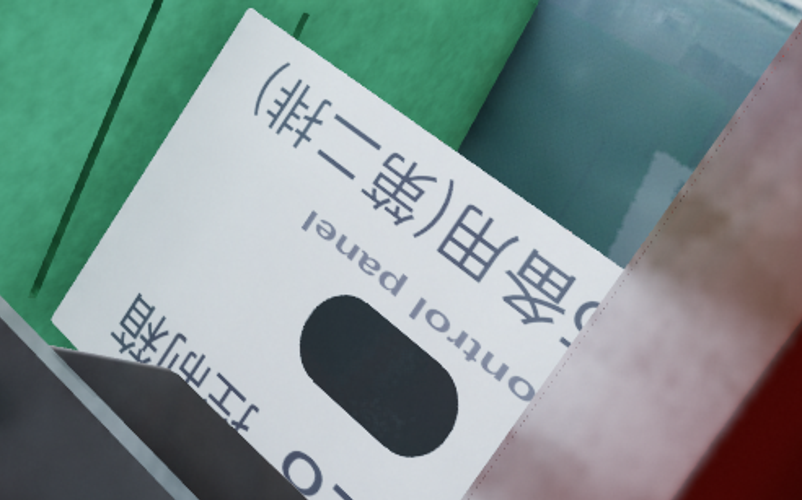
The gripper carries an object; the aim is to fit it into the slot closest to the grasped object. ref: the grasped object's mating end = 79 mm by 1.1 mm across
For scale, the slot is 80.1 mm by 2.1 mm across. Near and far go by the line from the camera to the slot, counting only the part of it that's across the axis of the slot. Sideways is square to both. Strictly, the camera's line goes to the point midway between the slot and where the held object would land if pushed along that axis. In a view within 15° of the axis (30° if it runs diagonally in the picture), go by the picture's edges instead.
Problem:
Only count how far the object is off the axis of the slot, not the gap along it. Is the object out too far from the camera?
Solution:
Yes
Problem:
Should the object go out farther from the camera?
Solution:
No
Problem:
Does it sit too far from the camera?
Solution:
Yes.
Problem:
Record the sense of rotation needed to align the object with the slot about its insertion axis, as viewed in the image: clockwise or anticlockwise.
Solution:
anticlockwise
